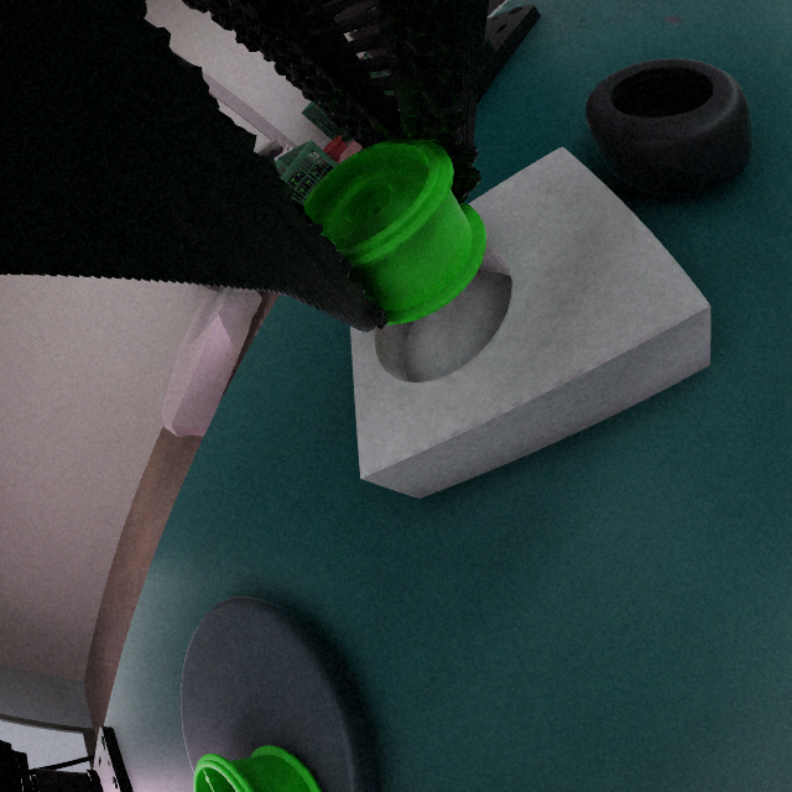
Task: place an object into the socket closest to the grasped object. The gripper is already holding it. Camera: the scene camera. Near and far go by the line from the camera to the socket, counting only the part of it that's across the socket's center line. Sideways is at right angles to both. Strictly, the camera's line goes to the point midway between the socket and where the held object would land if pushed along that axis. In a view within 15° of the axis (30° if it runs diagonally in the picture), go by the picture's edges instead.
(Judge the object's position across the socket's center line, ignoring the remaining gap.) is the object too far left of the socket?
no
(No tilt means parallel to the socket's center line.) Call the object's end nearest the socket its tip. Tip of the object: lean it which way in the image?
Right
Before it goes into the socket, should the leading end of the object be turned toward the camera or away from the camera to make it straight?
toward
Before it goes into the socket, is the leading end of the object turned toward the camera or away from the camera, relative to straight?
away
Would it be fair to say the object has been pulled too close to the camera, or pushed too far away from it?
pushed
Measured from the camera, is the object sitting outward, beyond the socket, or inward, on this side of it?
Outward
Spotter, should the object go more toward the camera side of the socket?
Yes
